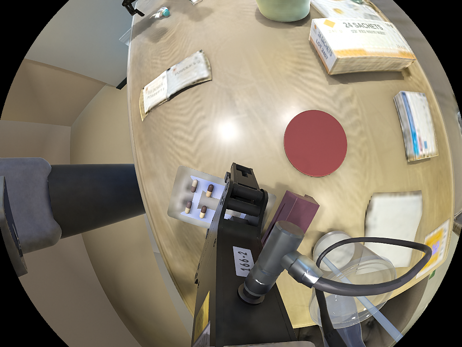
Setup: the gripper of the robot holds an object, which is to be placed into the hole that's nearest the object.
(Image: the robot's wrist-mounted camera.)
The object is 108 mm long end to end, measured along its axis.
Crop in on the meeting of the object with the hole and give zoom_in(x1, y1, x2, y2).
zoom_in(130, 120, 300, 290)
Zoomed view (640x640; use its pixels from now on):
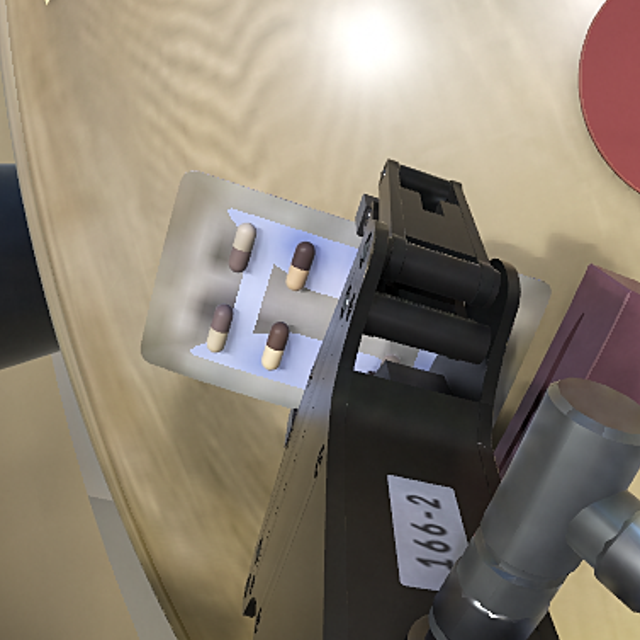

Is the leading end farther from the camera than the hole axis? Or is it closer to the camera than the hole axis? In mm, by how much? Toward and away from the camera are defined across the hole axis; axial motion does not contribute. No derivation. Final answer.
Farther, 9.6 mm

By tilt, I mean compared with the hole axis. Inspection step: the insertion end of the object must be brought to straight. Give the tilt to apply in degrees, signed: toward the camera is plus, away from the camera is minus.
-7°

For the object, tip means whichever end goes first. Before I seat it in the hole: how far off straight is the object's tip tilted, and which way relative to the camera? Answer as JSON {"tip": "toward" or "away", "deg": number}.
{"tip": "toward", "deg": 7}

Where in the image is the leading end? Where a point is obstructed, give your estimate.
(517, 374)

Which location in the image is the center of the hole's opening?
(535, 403)

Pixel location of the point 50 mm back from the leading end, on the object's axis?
(356, 330)

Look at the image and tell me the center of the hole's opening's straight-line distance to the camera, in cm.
18.0 cm

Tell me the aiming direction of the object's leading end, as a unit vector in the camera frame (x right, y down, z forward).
[0.94, 0.31, 0.12]

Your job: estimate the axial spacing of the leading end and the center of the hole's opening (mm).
2.9 mm

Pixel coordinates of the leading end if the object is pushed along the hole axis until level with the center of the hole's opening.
(525, 376)
